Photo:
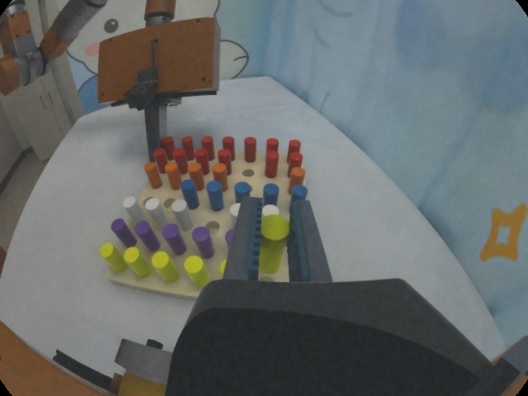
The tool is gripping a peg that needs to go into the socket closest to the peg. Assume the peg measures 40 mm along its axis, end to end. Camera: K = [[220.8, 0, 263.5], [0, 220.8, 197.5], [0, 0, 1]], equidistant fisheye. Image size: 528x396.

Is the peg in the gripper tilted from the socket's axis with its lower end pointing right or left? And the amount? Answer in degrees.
0°

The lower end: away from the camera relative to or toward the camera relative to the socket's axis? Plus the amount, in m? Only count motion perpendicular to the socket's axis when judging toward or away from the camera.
Toward, 0.0041 m

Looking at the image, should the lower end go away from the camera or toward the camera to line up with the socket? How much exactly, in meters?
Away, 0.0041 m

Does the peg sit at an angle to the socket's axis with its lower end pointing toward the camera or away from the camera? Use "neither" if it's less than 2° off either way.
neither

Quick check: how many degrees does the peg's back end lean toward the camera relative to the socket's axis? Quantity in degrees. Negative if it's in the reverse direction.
0

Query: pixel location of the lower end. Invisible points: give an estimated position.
[269, 264]

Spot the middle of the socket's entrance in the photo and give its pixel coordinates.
[266, 284]

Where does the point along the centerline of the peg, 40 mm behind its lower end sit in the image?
[274, 226]

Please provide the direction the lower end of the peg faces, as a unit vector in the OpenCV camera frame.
[-0.04, 0.67, 0.74]

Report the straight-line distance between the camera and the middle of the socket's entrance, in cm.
18.0 cm

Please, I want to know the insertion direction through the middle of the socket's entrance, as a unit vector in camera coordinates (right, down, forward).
[-0.04, 0.68, 0.74]

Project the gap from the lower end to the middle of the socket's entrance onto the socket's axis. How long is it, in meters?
0.0472 m

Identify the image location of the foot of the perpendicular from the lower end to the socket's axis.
[269, 258]

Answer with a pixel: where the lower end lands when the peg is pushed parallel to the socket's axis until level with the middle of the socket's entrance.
[265, 289]
